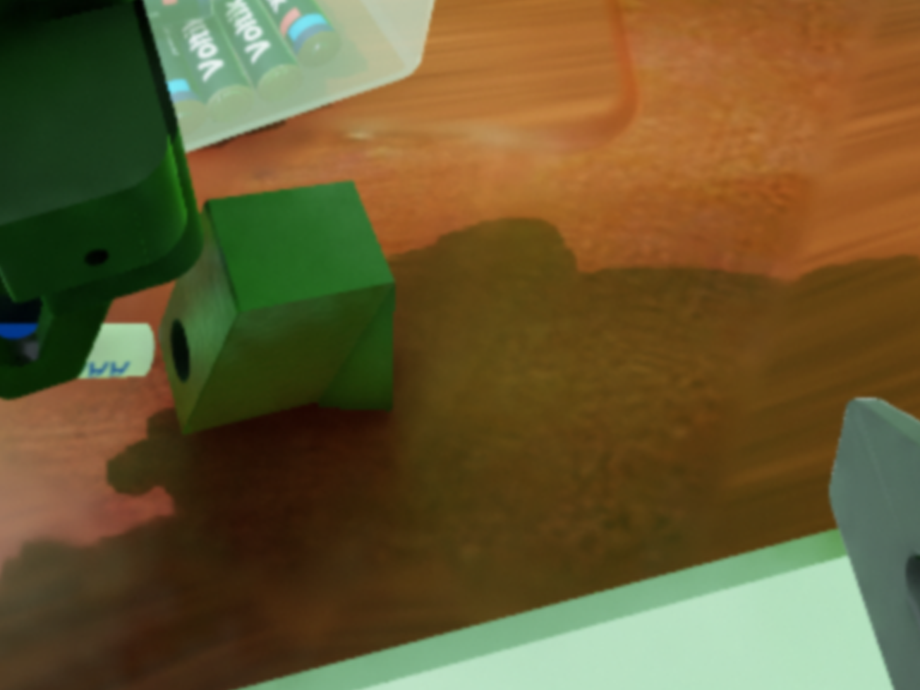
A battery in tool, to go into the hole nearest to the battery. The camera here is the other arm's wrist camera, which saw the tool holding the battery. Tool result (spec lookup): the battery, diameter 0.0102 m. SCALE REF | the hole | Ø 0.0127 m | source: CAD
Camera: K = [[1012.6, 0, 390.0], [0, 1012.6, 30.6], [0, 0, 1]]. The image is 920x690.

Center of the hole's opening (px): (180, 350)
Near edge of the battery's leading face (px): (156, 347)

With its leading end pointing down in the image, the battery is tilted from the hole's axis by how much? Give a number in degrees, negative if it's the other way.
10
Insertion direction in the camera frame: [0.87, -0.05, 0.48]

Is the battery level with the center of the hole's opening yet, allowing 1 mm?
No
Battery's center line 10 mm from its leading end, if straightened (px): (96, 359)

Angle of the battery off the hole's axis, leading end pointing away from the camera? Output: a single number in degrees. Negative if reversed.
10

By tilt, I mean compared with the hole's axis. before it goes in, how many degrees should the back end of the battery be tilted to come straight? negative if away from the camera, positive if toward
-10°
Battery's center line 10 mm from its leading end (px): (98, 350)

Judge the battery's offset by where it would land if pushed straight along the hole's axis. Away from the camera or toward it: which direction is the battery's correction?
Toward the camera.
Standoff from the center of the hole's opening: 5.7 mm
